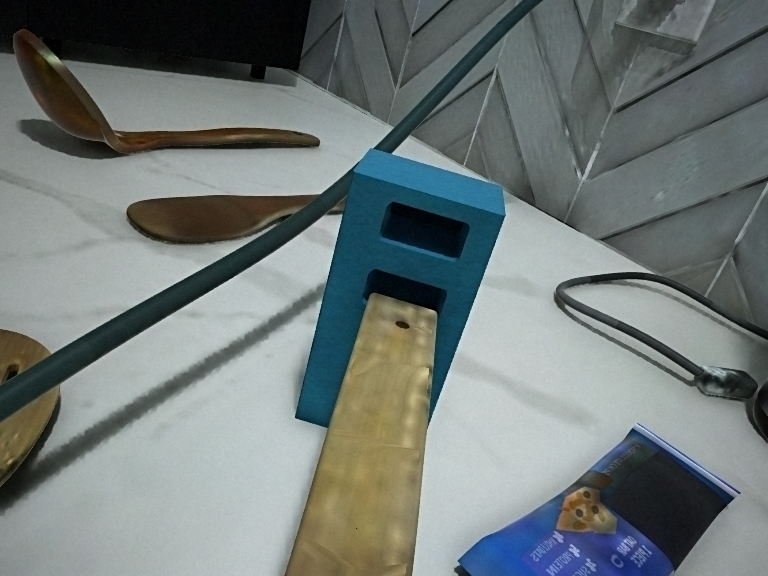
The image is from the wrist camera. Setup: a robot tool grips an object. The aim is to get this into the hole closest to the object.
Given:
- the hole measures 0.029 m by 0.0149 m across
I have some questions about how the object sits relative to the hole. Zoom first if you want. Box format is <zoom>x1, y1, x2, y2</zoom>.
<zoom>270, 230, 500, 460</zoom>
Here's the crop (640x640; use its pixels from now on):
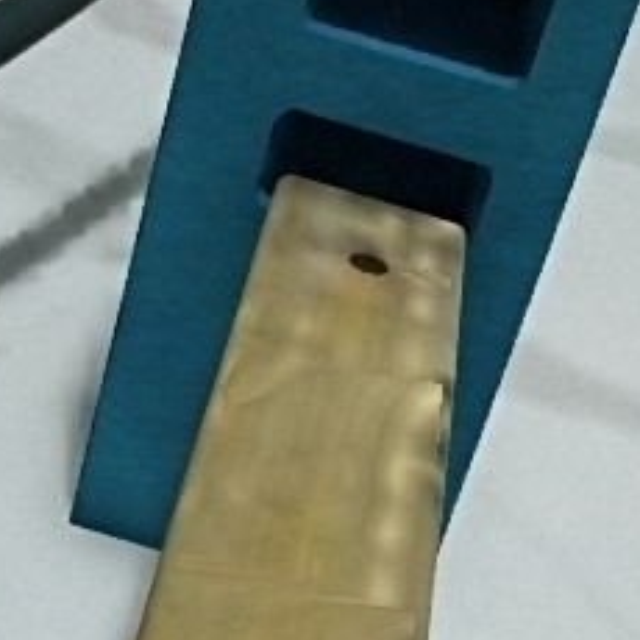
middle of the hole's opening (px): (372, 186)
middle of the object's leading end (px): (364, 227)
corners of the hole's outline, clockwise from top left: (278, 104), (497, 169), (463, 267), (251, 204)
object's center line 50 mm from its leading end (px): (316, 446)
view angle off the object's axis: 26 degrees
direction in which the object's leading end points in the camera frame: [0.12, -0.40, 0.91]
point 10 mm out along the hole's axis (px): (363, 221)
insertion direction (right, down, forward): [0.14, -0.42, 0.90]
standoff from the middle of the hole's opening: 0.0073 m
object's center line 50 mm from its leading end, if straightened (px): (305, 456)
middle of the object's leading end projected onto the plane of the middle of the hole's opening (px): (371, 202)
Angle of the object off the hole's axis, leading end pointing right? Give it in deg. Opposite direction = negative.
-1
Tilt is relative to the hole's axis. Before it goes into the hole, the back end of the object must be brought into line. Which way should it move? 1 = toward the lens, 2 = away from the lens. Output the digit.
2
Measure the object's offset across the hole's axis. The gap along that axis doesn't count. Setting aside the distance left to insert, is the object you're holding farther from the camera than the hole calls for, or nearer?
Farther
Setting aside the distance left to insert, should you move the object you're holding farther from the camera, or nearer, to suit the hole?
Nearer
